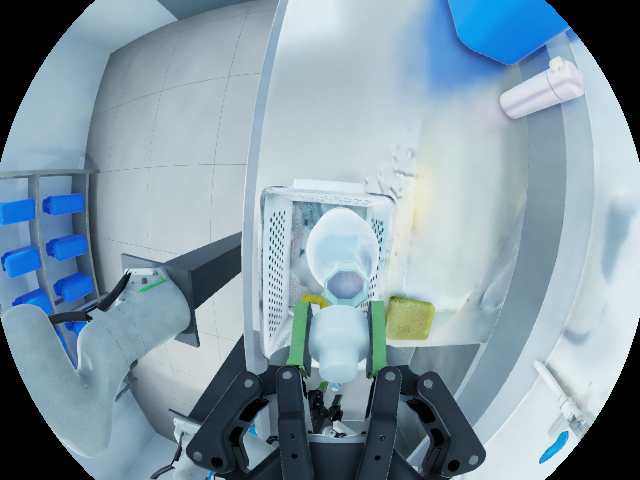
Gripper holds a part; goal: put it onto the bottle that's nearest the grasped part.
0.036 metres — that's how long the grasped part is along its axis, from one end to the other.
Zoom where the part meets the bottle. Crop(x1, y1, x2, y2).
crop(220, 220, 420, 420)
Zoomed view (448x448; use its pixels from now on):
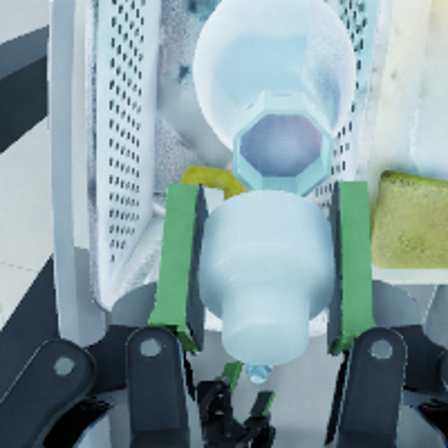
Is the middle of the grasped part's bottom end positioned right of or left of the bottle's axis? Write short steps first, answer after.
Leading end at [267, 236], bottle at [283, 157]
Gap along the axis ≈ 10.1 mm
Pushed straight on, it lands at [267, 217]
Its miss has a component of 18.3 px left
Scale that way ≈ 3.59 px/mm
Offset = 18.3 / 3.59 = 5.1 mm
=> Left
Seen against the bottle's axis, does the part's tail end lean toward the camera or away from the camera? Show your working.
If it were straight, the part would be seen about 32° from end-on
It's seen about 44° from end-on
Its tail end leans 44 - 32 = 12° away from the camera, so its leading end points toward the camera
=> Away
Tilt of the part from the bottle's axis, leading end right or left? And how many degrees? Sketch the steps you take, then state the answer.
Leading end at [267, 236]
30 mm back along its center line: [265, 325]
If it were straight, that would be at [266, 307]
The difference has a component of 1.8 px left
At about 4.55 px/mm, that's 1.8 / 4.55 = 0.4 mm
Its tail end leans asin(0.4 / 30) = 1° that way, so its leading end points right
=> Right, 1°
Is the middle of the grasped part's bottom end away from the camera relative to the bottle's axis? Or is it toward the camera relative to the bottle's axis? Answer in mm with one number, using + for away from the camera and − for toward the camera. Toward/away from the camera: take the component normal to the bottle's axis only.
18.8
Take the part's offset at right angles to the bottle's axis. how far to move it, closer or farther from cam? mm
closer, 18.8 mm
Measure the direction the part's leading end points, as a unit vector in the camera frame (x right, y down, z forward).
[0.07, -0.38, 0.92]
